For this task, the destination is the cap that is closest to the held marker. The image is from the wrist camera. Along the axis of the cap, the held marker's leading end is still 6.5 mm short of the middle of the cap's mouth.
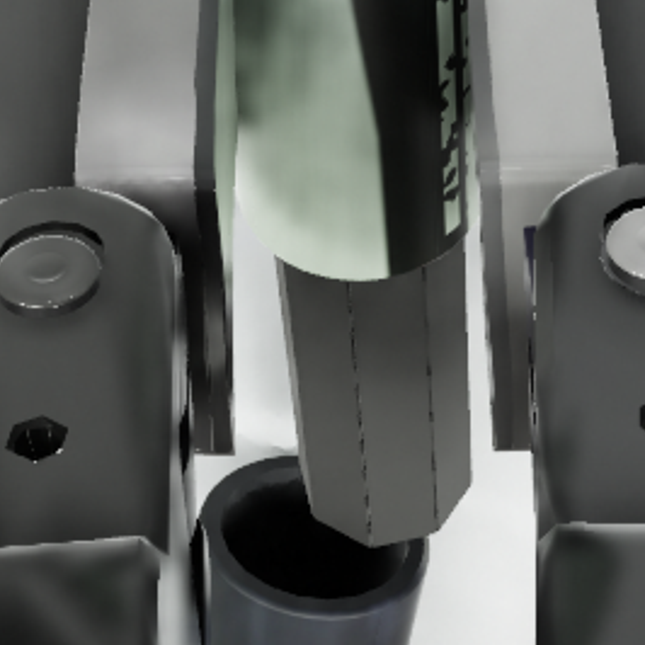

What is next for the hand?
Swing the held marker's tail end 9° right and 17° farther from the camera, pivoting on its leading end. Shift the held marker 5 mm left and 1 mm closer to the camera. Then guide it straight in.
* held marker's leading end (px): (385, 472)
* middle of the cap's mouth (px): (315, 531)
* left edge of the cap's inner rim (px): (221, 512)
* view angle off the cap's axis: 47°
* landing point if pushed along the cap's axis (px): (373, 532)
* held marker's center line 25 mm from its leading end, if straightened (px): (435, 221)
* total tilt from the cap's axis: 19°
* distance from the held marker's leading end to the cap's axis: 5 mm
